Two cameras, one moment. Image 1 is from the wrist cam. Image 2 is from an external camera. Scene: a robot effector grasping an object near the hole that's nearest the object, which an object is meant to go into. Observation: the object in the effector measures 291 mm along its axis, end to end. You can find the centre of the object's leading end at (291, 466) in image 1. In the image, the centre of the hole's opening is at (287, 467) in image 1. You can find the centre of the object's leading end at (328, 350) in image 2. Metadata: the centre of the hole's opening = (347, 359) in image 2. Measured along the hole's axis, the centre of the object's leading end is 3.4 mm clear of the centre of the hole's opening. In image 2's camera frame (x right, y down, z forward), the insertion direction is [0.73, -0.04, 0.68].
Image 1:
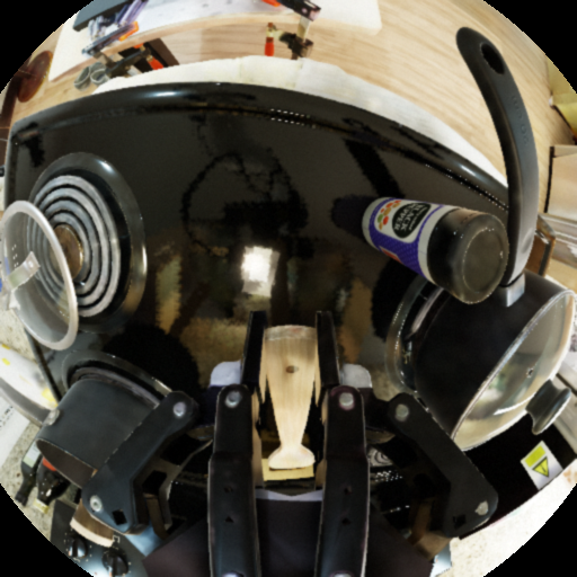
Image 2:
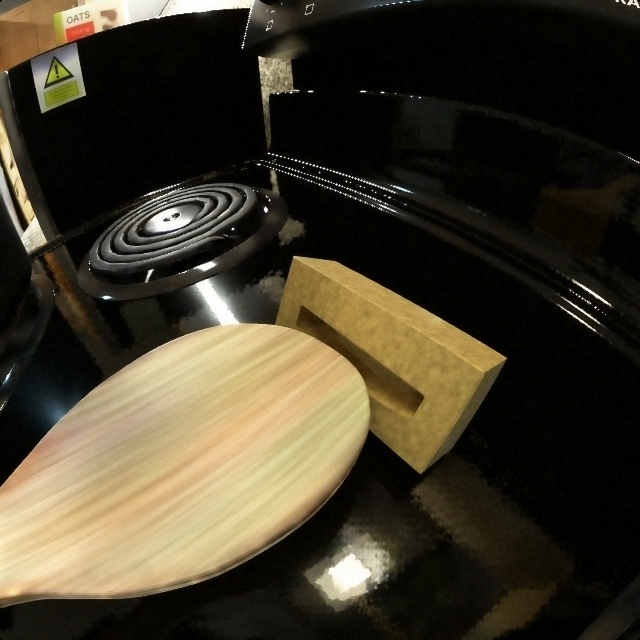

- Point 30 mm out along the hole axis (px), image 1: (291, 468)
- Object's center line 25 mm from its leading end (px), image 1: (291, 463)
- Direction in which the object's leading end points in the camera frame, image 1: [0.01, 0.81, 0.59]
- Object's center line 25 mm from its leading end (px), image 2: (263, 392)
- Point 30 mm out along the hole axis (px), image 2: (259, 374)
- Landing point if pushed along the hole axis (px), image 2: (336, 349)
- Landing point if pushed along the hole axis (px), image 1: (290, 466)
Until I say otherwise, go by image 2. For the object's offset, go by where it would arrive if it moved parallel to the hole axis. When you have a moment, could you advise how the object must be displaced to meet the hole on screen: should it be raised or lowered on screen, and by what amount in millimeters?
Lowered, 3.5 mm
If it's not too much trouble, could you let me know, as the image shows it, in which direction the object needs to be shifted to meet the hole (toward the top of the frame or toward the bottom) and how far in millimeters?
Toward the bottom of the frame, 3.5 mm
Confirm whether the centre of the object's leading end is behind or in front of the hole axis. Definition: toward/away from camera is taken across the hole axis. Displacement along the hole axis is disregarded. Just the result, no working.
Behind
